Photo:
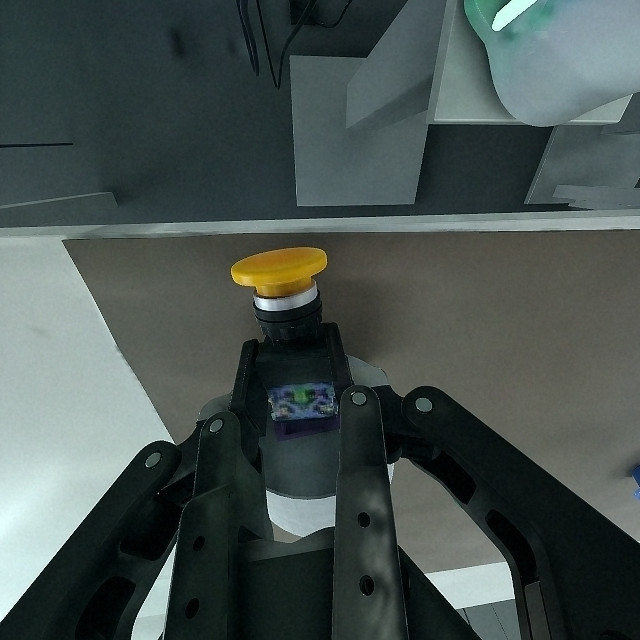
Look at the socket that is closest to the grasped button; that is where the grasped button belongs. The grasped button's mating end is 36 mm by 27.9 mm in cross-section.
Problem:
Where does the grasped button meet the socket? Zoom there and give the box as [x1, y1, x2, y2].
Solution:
[180, 200, 480, 500]
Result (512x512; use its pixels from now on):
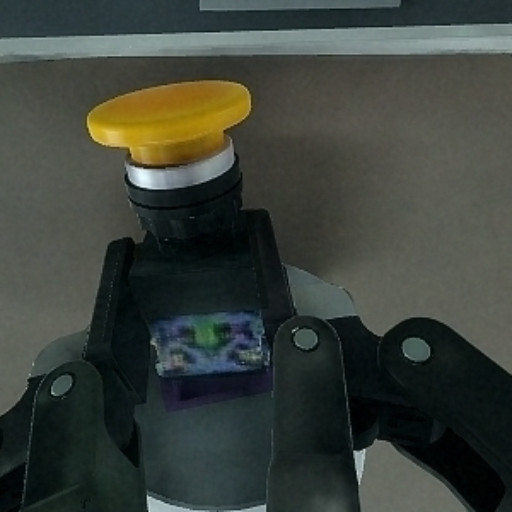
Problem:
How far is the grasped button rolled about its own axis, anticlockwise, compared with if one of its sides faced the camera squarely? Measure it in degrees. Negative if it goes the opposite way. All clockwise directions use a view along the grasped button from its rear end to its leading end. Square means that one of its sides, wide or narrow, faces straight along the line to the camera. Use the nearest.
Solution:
-12
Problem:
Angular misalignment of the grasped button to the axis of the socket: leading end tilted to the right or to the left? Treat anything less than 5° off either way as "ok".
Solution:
ok
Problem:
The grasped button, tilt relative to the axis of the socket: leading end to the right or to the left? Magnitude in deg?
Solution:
1° right
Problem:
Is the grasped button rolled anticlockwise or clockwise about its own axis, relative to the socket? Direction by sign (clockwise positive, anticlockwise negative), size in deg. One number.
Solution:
+10
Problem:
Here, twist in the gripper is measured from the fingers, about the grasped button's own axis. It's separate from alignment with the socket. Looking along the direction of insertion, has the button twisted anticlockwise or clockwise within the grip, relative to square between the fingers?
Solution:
clockwise
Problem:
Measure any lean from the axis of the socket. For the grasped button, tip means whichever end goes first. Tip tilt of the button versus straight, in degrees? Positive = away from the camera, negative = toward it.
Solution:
-5°
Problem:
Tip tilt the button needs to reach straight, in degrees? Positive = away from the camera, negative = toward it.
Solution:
+5°
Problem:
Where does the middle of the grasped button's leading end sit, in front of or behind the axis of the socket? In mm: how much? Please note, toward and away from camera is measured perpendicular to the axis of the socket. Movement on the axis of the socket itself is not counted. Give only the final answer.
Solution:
3 mm in front
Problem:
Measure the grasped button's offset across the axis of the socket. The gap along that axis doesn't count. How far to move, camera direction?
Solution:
3 mm away from the camera.
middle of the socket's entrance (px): [227, 348]
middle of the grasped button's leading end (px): [218, 342]
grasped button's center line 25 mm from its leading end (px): [205, 278]
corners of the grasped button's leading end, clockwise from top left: [171, 315], [271, 307], [275, 374], [155, 383]
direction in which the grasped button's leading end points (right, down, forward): [0.13, 0.88, 0.46]
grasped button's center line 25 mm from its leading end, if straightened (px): [208, 283]
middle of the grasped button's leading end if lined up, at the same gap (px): [225, 334]
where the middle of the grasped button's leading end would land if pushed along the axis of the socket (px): [220, 356]
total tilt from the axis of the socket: 6°
